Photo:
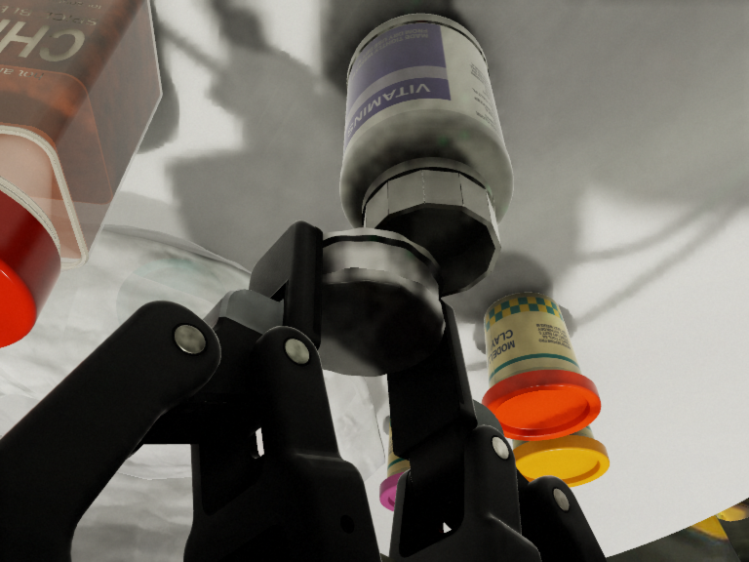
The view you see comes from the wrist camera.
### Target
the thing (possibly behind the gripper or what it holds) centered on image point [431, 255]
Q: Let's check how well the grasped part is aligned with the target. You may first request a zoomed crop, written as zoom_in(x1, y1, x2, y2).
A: zoom_in(100, 30, 550, 480)
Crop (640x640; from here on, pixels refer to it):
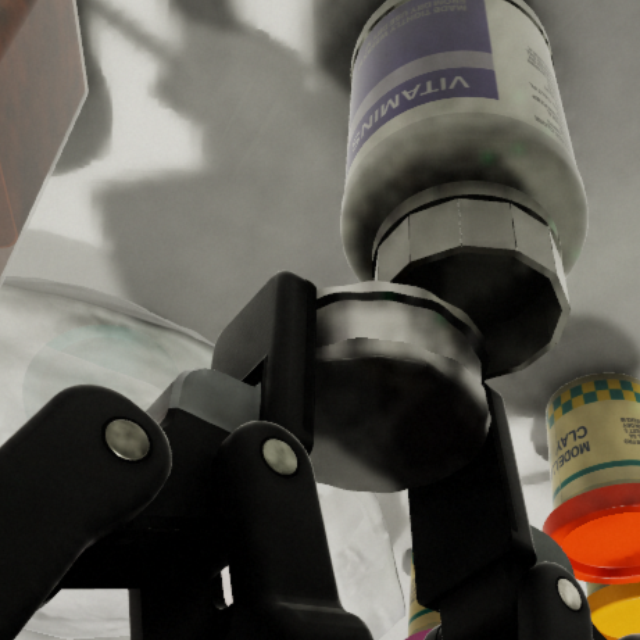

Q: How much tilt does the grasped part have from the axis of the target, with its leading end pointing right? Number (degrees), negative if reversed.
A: +1

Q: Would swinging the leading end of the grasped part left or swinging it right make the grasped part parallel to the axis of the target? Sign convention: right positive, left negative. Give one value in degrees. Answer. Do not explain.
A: -1

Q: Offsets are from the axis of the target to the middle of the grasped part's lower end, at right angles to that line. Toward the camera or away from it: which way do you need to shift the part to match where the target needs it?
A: Toward

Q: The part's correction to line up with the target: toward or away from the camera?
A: Toward
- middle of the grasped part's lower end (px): (374,363)
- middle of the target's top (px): (470,319)
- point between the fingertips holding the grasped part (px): (365,358)
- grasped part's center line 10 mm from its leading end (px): (372,408)
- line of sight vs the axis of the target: 46°
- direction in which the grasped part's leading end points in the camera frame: [0.02, -0.75, 0.66]
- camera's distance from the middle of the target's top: 14.4 cm
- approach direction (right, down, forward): [0.00, -0.75, 0.66]
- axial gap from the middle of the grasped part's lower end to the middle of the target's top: 3 mm
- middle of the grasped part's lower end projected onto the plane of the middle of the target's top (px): (374,348)
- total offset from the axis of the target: 18 mm
